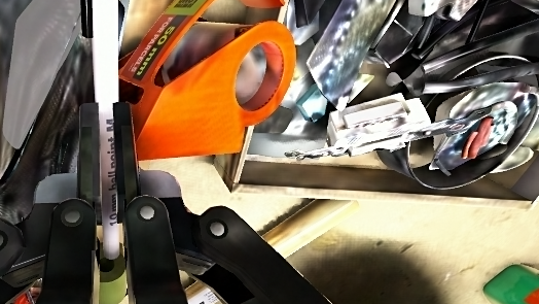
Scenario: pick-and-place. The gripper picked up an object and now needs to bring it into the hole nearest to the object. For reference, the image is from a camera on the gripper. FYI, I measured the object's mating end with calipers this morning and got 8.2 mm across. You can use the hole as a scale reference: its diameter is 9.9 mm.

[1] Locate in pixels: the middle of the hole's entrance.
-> [105, 264]
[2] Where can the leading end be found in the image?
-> [111, 253]
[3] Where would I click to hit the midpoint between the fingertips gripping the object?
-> [107, 121]
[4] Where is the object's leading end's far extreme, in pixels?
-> [111, 247]
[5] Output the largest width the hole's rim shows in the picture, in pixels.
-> 18 px
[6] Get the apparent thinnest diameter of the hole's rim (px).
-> 15 px
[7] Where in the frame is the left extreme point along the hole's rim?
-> [96, 265]
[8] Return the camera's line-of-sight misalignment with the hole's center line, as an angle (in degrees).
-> 35°
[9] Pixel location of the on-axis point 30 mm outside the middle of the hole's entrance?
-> [103, 228]
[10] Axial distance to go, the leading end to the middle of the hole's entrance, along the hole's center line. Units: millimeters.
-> 14.2 mm
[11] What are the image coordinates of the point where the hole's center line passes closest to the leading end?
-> [104, 248]
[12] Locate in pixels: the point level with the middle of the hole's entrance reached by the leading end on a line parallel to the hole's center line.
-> [112, 269]
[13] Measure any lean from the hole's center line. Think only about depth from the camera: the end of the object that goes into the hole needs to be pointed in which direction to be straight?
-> Away from the camera
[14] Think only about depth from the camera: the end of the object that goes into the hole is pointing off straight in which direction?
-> Toward the camera
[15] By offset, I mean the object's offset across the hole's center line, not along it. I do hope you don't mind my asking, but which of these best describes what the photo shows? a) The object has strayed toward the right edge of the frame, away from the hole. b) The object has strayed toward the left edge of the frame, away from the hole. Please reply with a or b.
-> a
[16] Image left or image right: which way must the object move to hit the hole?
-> Image left
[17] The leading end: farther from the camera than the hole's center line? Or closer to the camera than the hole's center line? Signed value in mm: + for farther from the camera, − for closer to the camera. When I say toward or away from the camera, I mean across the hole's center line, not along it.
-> -3.6
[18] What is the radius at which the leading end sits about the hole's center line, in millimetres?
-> 4.9 mm
